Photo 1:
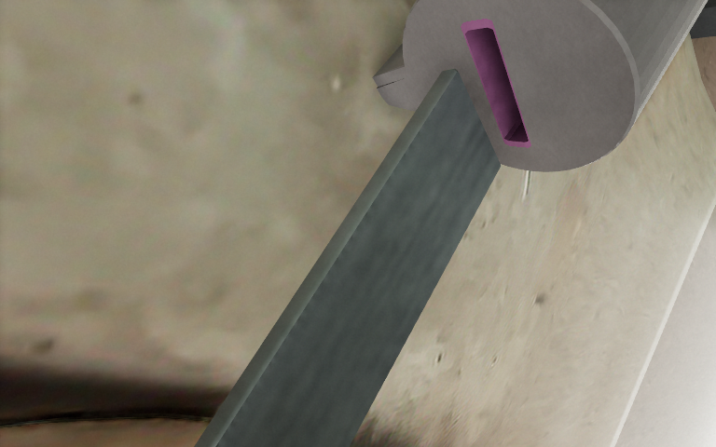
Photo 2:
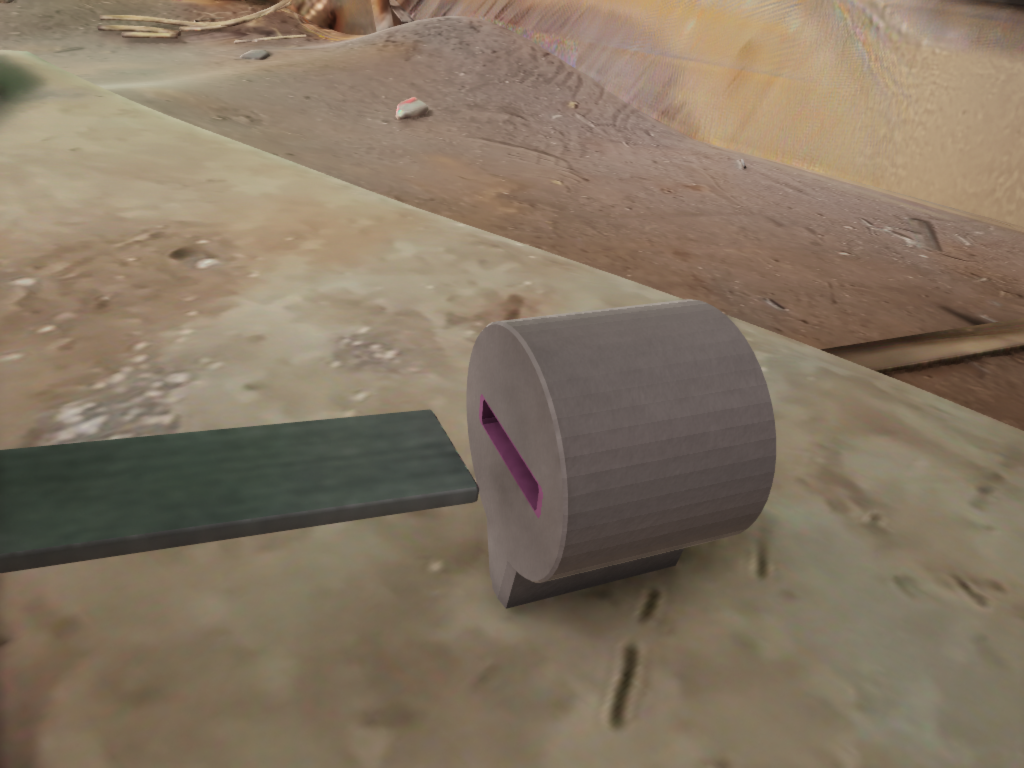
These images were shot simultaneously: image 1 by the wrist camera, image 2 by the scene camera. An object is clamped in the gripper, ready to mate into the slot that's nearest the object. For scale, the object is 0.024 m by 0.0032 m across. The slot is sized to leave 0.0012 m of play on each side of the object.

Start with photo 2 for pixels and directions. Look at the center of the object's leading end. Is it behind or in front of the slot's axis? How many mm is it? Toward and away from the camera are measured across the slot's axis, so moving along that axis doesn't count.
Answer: behind, 0.5 mm
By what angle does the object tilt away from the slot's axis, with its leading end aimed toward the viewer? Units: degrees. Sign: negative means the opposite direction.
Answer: -5
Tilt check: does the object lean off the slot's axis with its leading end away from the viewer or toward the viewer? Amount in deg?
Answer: away, 5°
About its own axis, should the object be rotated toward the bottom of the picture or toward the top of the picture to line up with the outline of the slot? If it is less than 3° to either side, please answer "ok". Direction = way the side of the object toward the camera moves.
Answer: ok
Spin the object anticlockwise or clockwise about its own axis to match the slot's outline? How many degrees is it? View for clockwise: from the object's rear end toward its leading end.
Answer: clockwise, 1°
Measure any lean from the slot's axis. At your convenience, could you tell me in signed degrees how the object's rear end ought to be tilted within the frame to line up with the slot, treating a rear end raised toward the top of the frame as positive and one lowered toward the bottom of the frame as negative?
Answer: -3°
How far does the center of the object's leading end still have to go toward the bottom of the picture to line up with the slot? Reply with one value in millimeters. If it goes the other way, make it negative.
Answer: 1.5
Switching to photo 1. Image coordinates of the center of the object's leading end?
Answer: (475, 121)
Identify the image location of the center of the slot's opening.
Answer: (499, 91)
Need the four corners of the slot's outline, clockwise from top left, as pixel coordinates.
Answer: (463, 31), (492, 26), (529, 142), (504, 140)
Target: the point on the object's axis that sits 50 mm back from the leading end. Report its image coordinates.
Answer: (326, 372)
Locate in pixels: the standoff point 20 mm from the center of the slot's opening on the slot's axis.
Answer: (442, 167)
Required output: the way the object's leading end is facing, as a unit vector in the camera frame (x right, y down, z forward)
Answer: [0.52, -0.81, 0.28]
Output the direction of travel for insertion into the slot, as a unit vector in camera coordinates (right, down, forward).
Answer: [0.60, -0.77, 0.24]
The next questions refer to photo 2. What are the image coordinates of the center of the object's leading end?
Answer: (454, 452)
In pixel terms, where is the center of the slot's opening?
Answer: (508, 451)
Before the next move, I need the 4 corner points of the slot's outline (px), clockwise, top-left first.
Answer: (483, 398), (539, 486), (536, 513), (481, 422)
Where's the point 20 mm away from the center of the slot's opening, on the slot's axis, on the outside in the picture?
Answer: (396, 471)
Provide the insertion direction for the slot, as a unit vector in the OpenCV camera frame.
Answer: [0.93, -0.13, 0.35]
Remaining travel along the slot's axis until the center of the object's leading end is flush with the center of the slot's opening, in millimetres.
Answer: 9.5 mm
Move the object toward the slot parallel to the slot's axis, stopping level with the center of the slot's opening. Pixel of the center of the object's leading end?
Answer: (505, 443)
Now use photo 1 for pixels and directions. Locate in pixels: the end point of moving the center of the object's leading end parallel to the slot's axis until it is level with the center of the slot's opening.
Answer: (501, 86)
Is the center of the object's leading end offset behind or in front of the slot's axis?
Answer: in front
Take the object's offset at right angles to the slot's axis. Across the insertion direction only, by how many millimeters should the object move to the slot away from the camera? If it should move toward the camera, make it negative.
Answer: +1.5 mm
